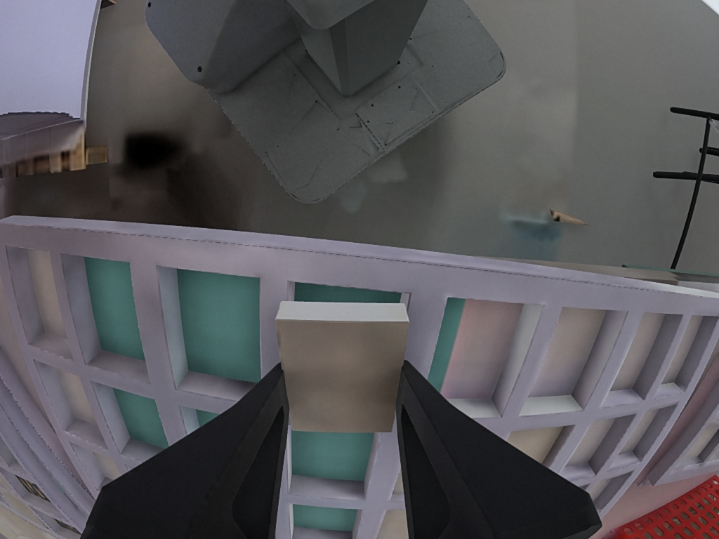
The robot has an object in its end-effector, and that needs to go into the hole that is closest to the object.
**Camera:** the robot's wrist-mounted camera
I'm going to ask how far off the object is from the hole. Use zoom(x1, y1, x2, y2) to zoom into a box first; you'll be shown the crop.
zoom(200, 190, 460, 450)
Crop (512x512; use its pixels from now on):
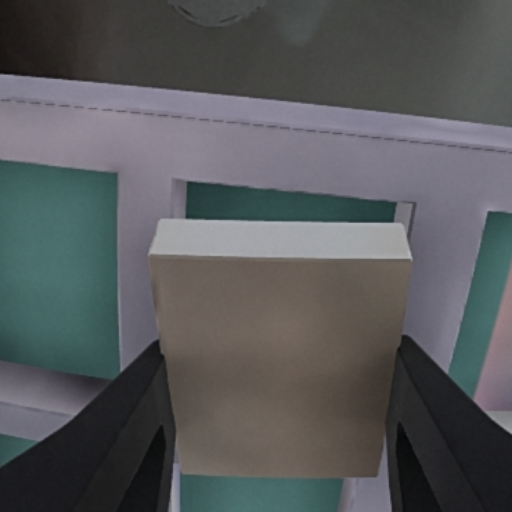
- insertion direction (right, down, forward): [-0.01, -0.32, 0.95]
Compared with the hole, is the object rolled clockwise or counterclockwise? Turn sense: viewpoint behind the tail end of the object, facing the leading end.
counterclockwise
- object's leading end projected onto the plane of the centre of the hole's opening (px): [281, 323]
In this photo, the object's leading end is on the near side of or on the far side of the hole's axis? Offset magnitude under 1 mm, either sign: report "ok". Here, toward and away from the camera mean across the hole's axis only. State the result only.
near side
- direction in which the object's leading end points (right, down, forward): [-0.02, -0.46, 0.89]
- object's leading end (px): [280, 345]
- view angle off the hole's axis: 34°
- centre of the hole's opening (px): [279, 332]
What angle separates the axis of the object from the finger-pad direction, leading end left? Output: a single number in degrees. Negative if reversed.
0
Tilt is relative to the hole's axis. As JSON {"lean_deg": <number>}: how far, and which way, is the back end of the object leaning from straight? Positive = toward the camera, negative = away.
{"lean_deg": -9}
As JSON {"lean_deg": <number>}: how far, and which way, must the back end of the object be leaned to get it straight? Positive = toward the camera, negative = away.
{"lean_deg": 9}
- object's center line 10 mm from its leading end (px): [279, 387]
